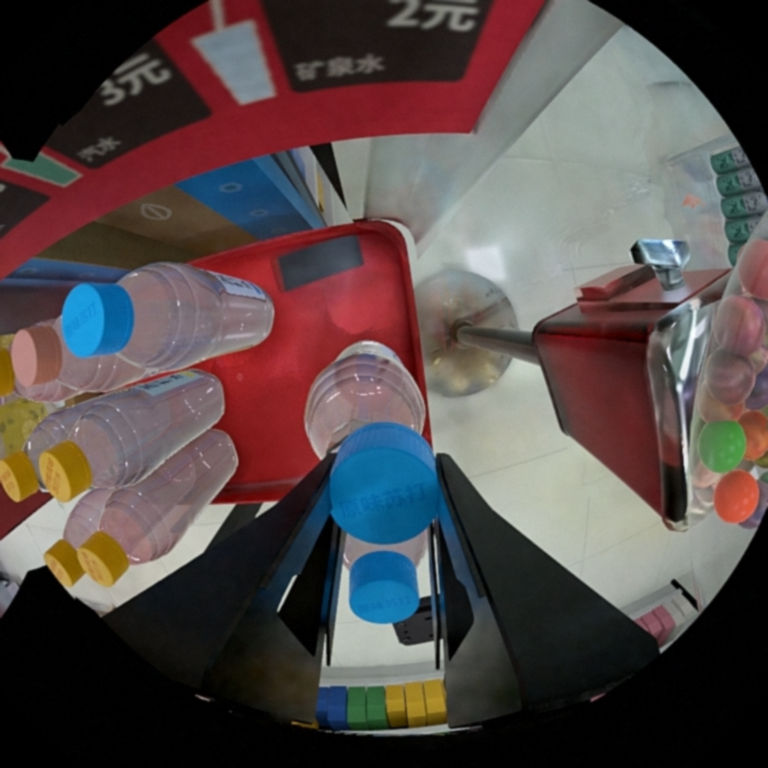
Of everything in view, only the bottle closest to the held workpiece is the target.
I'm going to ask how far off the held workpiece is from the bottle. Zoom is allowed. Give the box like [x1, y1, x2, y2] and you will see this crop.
[280, 370, 470, 560]
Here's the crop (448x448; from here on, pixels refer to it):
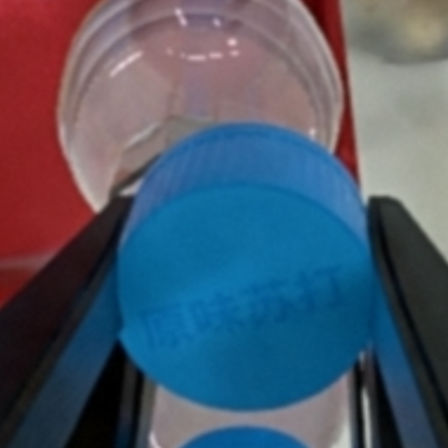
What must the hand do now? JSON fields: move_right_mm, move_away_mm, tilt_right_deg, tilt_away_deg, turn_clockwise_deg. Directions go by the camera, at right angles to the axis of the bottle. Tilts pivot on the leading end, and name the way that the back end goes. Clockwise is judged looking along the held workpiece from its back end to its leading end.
{"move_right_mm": -8.0, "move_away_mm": 3.5, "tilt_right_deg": 4, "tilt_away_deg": 1, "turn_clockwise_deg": 0}
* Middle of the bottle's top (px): (189, 232)
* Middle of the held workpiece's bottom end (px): (248, 235)
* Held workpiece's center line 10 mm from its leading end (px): (245, 270)
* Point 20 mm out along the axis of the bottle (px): (184, 303)
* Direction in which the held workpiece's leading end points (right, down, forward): [0.03, -0.18, 0.98]
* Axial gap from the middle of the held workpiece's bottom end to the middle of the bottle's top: 8.3 mm
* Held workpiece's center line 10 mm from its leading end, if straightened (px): (251, 271)
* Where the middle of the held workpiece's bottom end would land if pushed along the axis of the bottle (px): (246, 210)
